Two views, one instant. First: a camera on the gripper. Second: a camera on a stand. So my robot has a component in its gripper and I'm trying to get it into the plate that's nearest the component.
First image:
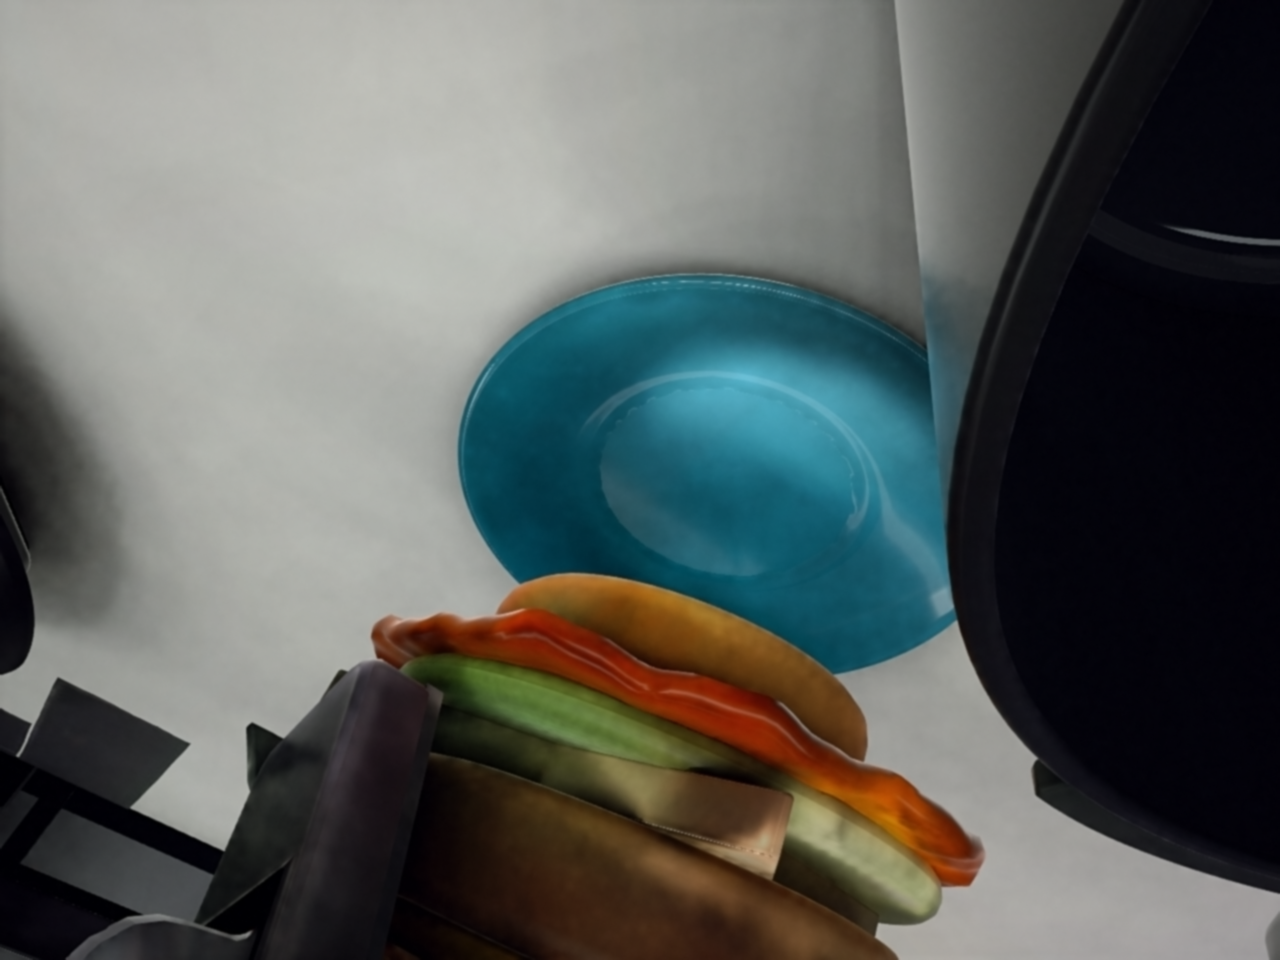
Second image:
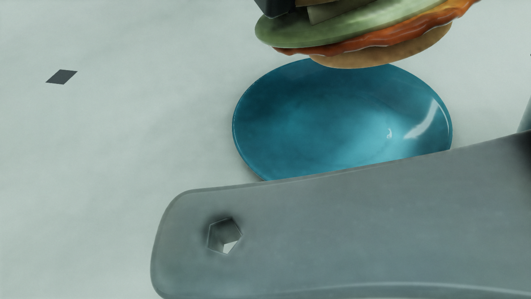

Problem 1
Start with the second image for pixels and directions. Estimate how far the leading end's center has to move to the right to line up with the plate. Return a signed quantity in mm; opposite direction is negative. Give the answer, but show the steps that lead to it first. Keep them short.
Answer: Leading end at (376, 40), plate at (335, 114)
Gap along the axis ≈ 39.4 mm
Pushed straight in, it lands at (364, 118)
Its miss has a component of 29.4 px to the right
Scale that way ≈ 2.21 px/mm
Offset = 29.4 / 2.21 = 13.3 mm
Answer: -13.3
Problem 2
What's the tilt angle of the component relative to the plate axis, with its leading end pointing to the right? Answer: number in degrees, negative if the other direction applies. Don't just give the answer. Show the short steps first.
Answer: Leading end at (376, 40)
10 mm back along its center line: (372, 13)
If it were straight, that would be at (380, 14)
The difference has a component of 7.1 px to the left
At about 2.89 px/mm, that's 7.1 / 2.89 = 2.5 mm
Its tail end leans asin(2.5 / 10) = 14° that way, so its leading end points to the right
Answer: 14
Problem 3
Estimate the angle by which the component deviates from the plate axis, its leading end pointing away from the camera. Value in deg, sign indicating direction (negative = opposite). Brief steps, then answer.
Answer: If it were straight, the component would be seen about 60° from end-on
It's seen about 69° from end-on
Its tail end leans 69 - 60 = 9° further from the camera, so its leading end points nearer to the camera
Answer: -9
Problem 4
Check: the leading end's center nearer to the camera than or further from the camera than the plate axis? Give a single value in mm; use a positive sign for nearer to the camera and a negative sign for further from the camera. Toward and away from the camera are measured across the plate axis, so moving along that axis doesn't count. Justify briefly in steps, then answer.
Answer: The second image: leading end at (376, 40), plate at (335, 114)
The first image: leading end at (683, 660), plate at (717, 524)
Let g be the gap along the axis, d the offset away from the second image's camera, and s the offset to the right in the second image
s ≈ 13.3 mm
In the second image it looks 28.5 mm out along the axis: 0.75 g + 0.66 d - 0.03 s = 28.5
In the first image it looks -0.7 mm across the axis (right is positive): -0.99 d - 0.13 s = -0.7
Solving: g = 39.4 mm, d = -1.0 mm
Answer: 1.0
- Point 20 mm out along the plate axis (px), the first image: (699, 609)
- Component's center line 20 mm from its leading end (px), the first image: (633, 803)
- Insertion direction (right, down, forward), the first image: [0.22, -0.67, 0.71]
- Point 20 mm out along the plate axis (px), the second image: (337, 78)
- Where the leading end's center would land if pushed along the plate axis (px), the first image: (724, 471)
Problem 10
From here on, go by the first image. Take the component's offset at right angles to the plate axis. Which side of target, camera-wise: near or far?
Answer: Near.
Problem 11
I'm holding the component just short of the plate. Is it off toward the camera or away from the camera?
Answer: It's off toward the camera.
